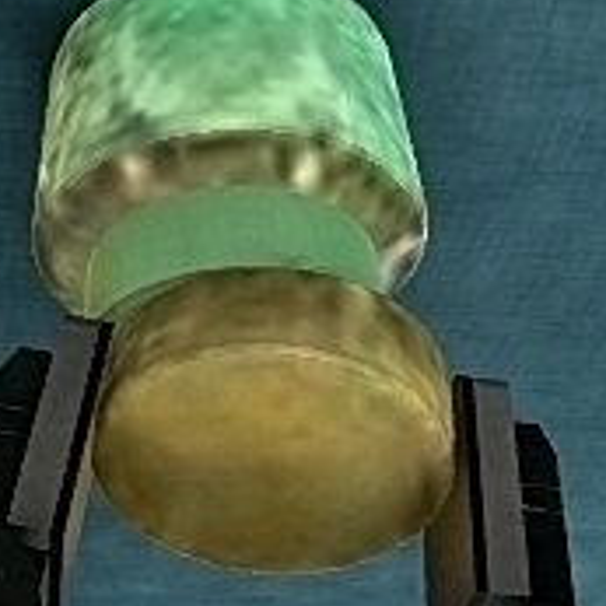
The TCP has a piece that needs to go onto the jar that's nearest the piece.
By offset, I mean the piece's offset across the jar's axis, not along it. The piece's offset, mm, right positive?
5 mm

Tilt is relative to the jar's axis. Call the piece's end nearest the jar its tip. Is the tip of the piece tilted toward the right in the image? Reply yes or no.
yes

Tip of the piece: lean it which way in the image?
Left

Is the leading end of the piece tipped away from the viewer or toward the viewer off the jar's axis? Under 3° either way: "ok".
away
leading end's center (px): (277, 392)
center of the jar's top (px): (236, 353)
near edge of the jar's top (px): (229, 266)
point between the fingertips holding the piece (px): (274, 417)
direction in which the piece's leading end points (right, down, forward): [0.10, -0.54, 0.83]
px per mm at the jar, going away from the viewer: 3.7
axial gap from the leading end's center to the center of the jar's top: 6 mm
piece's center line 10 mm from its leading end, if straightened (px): (282, 457)
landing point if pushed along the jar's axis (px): (274, 354)
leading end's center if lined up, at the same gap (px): (238, 392)
